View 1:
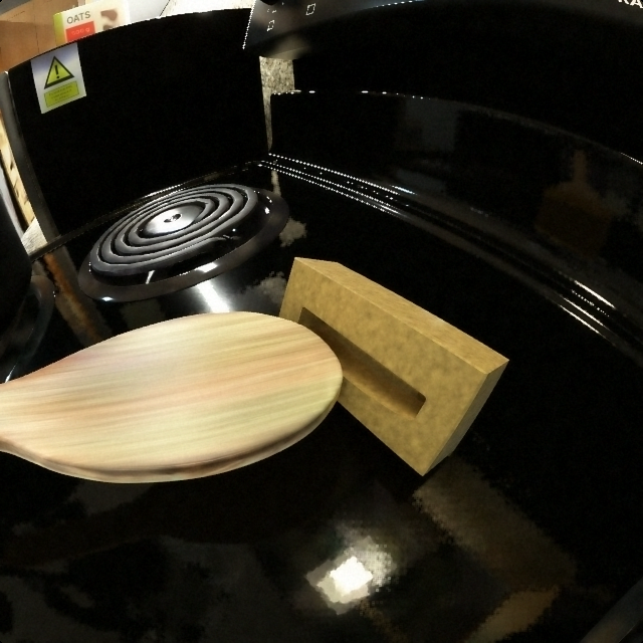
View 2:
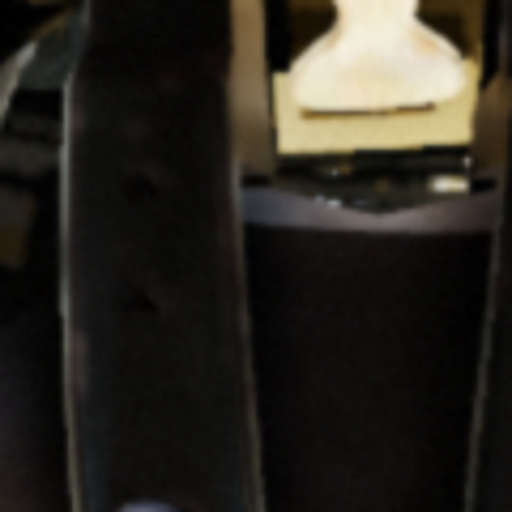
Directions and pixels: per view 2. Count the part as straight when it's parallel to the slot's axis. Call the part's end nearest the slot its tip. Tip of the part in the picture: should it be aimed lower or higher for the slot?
higher

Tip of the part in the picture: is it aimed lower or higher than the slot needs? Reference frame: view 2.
lower

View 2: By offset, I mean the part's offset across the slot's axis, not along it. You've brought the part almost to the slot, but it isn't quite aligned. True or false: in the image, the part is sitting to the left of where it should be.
False

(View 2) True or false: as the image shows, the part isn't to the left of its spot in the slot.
True

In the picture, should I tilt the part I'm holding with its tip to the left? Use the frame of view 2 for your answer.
No

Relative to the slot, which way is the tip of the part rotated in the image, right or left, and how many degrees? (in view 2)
Left, 12 degrees
